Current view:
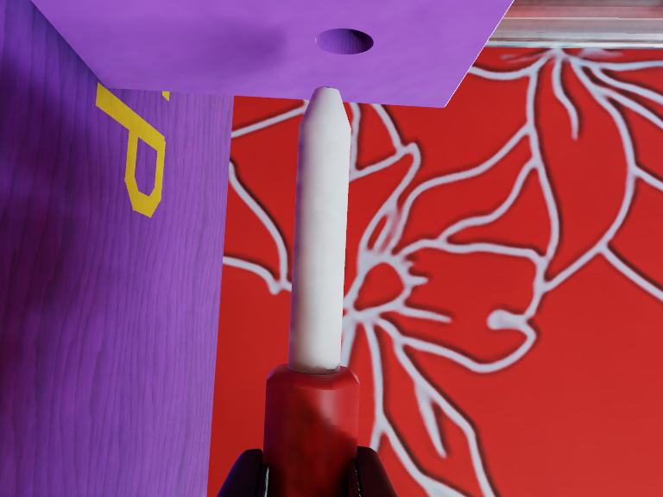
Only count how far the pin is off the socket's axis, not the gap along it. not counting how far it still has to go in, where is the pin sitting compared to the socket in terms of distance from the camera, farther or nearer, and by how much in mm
nearer, 4.1 mm
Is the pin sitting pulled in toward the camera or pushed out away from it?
Pulled in toward the camera, 4.1 mm.
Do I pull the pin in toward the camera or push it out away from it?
Push it out away from the camera, 4.1 mm.
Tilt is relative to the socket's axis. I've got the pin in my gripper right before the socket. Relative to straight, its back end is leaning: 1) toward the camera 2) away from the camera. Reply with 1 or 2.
2
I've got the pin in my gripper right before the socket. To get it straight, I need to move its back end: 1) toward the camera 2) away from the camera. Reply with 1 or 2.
1
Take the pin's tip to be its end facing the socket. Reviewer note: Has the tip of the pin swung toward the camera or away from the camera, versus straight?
The tip has swung 7° toward the camera.
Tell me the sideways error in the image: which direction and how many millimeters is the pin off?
Left, 2.4 mm
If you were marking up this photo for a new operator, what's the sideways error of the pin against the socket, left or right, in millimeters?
Left, 2.4 mm
